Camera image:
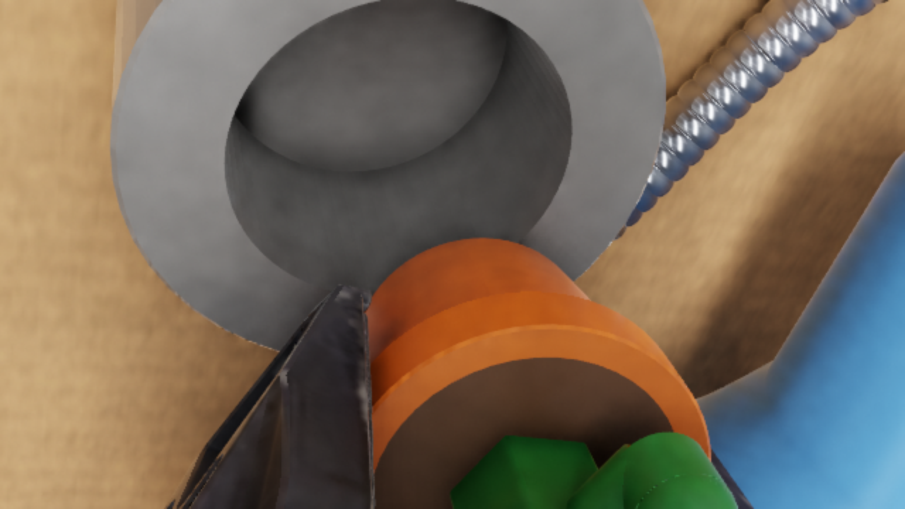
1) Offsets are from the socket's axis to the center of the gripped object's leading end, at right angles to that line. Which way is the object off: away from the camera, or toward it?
away
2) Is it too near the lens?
No
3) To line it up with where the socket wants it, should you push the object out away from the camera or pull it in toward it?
Pull in
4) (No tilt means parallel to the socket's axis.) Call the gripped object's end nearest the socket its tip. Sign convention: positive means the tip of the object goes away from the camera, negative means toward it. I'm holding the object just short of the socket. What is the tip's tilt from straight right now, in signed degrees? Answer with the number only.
15
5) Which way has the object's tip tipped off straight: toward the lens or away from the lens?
Away from the lens, by 15°.
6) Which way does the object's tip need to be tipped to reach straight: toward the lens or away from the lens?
Toward the lens, by 15°.
